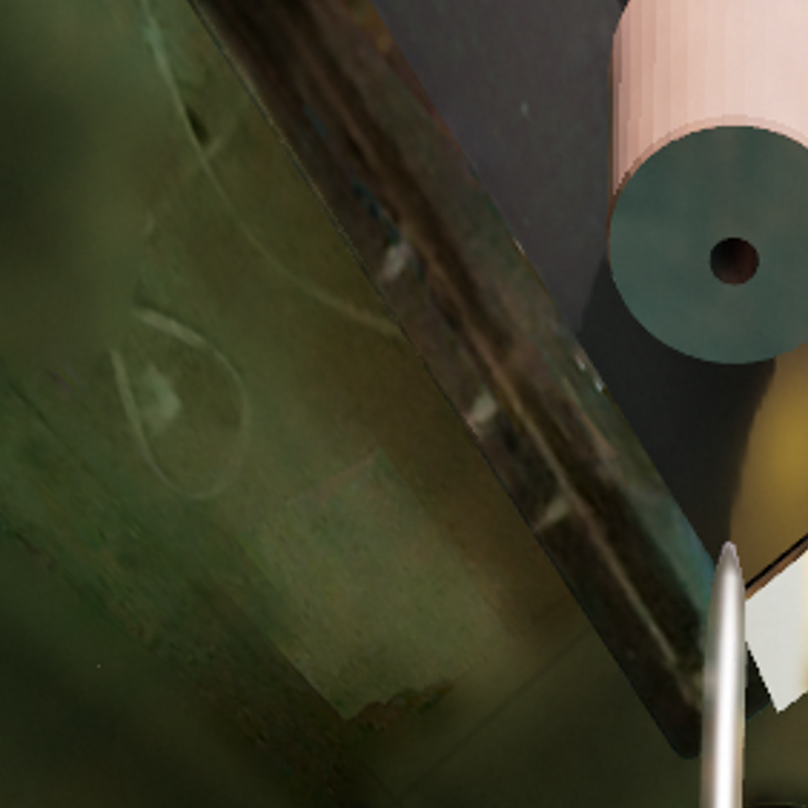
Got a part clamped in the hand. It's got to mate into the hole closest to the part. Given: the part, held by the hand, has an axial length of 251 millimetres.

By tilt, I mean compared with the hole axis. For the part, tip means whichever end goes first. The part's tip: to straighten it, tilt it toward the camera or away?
Toward, by 8°.

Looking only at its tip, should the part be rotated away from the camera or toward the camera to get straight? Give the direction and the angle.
Toward the camera, 8°
